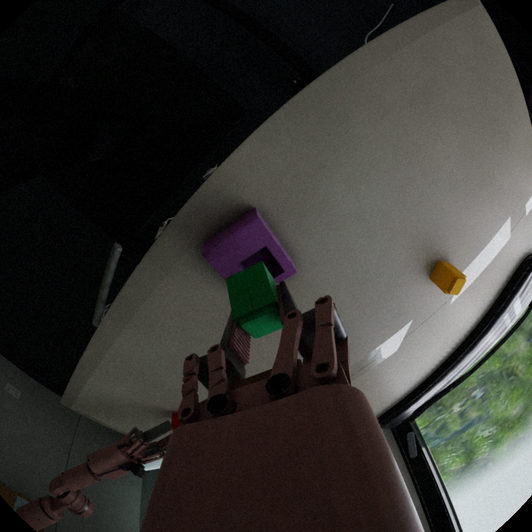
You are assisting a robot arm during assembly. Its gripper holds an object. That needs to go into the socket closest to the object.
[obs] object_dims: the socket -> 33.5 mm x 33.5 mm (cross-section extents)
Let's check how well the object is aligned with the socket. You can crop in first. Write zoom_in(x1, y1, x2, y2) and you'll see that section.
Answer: zoom_in(180, 200, 320, 340)
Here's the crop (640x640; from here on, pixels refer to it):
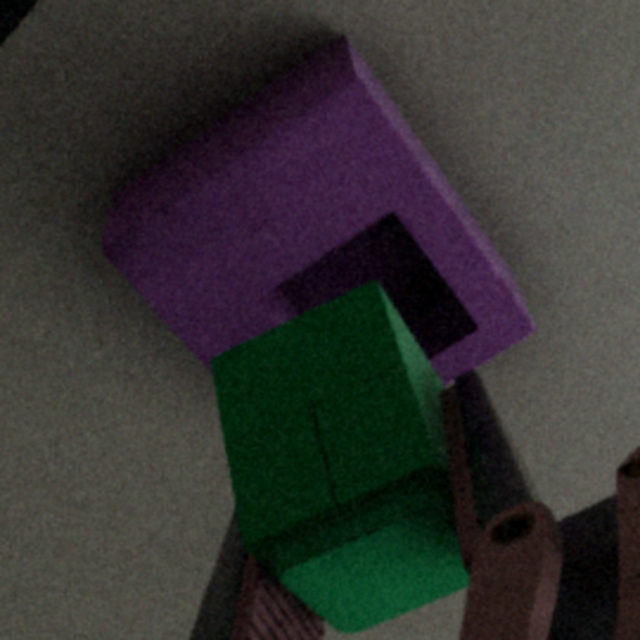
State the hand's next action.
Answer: Tilt the object's rear end 5 degrees left and 15 degrees to the near side, pivoting on its leading end. Turn it 8 degrees counterclockwise, as seen from its rear end. Shift the object 9.0 mm right and 8.1 mm to the far side. Then guide it straight in.
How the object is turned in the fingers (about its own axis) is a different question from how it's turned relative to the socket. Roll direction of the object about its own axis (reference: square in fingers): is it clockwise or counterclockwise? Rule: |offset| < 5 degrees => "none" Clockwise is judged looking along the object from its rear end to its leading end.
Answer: none
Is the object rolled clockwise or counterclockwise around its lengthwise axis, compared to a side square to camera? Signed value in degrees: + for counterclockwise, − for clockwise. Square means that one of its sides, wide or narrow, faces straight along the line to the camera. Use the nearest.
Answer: 15
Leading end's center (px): (330, 370)
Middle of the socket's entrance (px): (369, 315)
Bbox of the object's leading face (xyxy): [208, 277, 442, 451]
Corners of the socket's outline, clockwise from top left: (253, 300), (393, 210), (479, 328), (347, 409)
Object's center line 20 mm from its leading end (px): (354, 459)
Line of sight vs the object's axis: 49 degrees
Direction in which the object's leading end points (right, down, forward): [-0.24, -0.69, 0.69]
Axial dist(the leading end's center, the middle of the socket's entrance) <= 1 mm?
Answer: No
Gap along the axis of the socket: 29.8 mm
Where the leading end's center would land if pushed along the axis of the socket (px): (319, 288)
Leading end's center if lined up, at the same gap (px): (385, 399)
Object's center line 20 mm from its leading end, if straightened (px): (339, 439)
